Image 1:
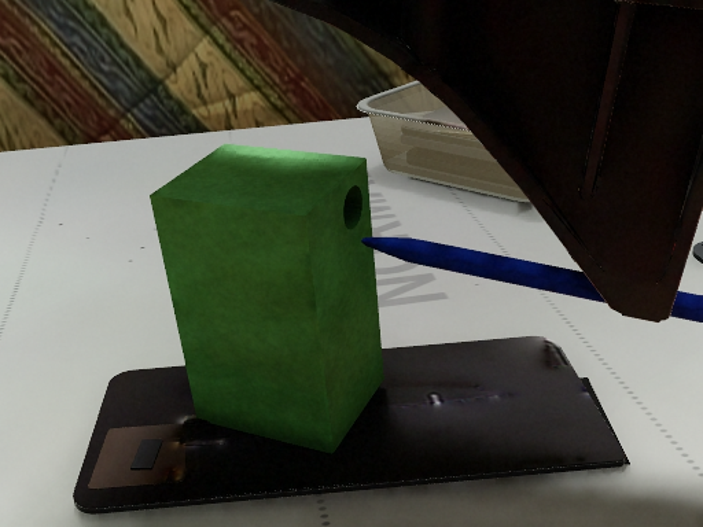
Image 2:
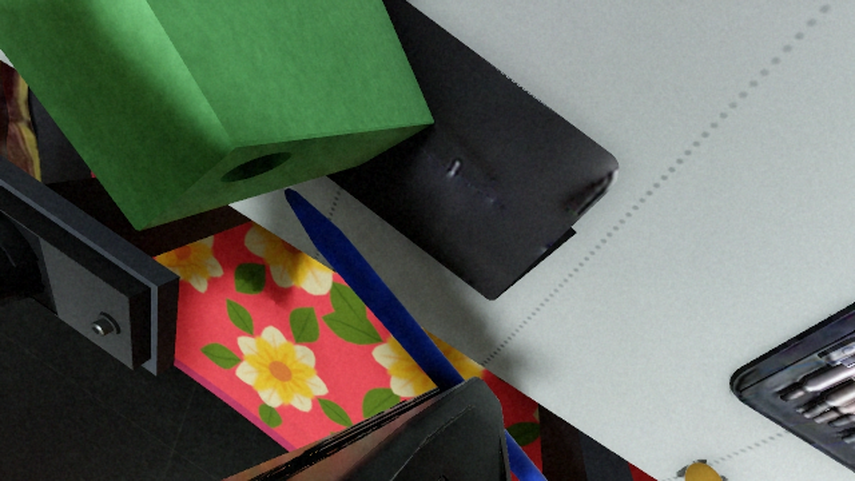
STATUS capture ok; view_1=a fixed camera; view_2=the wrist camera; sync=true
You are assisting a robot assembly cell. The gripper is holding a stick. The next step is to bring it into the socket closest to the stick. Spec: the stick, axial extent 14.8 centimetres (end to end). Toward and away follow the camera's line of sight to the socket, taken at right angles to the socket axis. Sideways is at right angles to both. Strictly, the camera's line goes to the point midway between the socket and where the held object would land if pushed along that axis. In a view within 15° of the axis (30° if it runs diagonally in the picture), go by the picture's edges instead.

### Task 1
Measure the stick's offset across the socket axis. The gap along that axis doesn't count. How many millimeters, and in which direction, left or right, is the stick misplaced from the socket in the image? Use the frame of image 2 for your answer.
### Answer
2.2 mm, right

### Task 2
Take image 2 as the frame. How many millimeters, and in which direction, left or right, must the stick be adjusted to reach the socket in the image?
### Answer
2.2 mm, left

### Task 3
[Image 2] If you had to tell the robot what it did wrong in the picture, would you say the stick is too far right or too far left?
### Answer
I'd say it's too far right.

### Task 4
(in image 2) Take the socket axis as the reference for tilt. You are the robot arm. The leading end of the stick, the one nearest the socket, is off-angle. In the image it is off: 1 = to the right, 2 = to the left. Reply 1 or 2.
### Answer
2

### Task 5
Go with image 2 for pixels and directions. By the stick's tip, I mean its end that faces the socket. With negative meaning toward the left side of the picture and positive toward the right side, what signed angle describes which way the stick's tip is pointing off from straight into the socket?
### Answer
-10.1°

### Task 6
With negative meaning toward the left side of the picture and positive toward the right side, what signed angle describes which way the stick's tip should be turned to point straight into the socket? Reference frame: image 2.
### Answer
+10.1°

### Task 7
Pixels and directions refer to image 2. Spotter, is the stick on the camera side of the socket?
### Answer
No

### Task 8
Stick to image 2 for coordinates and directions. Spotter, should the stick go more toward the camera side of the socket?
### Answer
Yes

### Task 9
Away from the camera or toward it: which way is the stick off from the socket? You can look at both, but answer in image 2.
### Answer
away
